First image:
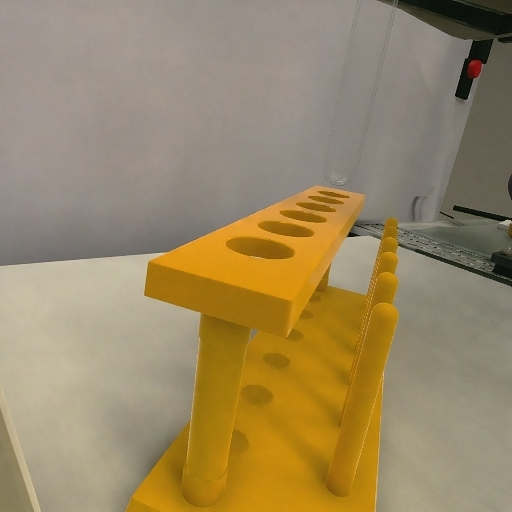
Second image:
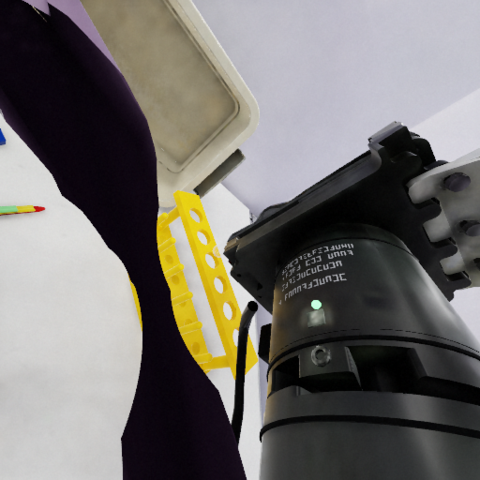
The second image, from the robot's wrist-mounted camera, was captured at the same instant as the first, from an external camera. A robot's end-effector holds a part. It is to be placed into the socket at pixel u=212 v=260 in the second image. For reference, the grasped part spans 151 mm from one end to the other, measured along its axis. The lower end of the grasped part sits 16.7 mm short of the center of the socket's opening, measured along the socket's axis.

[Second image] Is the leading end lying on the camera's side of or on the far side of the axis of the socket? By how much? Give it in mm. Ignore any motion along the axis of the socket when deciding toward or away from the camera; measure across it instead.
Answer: camera's side, 11.2 mm
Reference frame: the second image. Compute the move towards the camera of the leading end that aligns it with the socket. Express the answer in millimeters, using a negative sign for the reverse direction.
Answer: -11.2
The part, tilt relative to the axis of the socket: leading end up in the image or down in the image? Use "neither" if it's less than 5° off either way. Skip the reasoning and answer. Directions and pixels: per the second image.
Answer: neither
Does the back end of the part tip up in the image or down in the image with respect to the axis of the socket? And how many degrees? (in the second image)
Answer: up, 1.3°
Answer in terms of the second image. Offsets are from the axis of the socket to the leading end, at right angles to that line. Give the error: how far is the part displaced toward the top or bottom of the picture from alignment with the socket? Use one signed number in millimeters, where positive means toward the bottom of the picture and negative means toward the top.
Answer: -5.4 mm
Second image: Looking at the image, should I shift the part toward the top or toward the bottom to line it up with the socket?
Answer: Shift it toward the bottom of the image.
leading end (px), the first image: (336, 185)
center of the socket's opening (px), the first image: (303, 216)
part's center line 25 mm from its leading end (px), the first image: (349, 126)
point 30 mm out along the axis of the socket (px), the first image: (315, 150)
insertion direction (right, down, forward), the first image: [-0.15, 0.94, 0.30]
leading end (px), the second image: (214, 253)
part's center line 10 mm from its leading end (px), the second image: (220, 250)
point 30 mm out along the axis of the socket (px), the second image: (230, 250)
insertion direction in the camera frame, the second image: [-0.76, 0.42, 0.50]
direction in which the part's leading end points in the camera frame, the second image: [-0.74, 0.44, 0.51]
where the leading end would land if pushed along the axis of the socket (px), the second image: (205, 258)
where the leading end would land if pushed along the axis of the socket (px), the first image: (328, 222)
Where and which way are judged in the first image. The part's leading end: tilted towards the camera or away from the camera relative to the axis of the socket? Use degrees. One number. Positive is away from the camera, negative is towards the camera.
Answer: 1.2
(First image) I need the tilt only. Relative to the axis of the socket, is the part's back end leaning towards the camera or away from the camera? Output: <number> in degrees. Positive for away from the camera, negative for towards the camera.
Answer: -1.2
